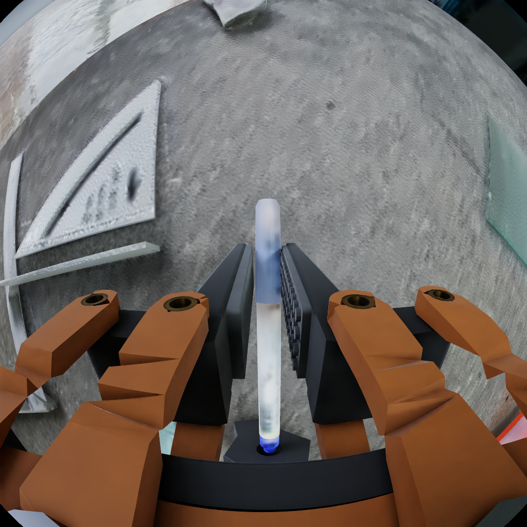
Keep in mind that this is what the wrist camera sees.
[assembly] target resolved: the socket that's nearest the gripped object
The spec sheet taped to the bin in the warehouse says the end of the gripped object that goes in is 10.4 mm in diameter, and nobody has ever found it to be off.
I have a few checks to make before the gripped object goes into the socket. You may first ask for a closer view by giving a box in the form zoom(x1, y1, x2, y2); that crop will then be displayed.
zoom(220, 400, 320, 500)
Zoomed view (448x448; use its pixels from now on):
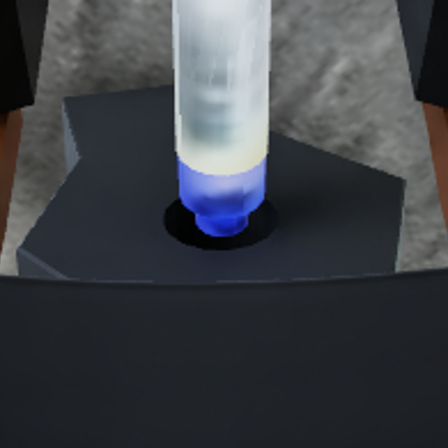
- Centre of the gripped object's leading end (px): [222, 219]
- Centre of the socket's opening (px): [220, 218]
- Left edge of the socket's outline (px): [162, 218]
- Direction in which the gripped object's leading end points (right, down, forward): [0.01, 1.00, 0.02]
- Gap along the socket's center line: 2 mm
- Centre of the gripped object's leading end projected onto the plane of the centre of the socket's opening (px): [222, 228]

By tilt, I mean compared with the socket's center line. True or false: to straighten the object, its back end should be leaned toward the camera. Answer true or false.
false

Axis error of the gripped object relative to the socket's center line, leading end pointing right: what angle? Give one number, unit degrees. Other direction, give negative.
0

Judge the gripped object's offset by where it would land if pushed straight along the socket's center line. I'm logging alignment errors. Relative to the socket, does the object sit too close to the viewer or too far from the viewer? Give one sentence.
It sits too close to the viewer.

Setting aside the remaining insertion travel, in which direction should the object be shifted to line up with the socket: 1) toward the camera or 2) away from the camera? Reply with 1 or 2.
2
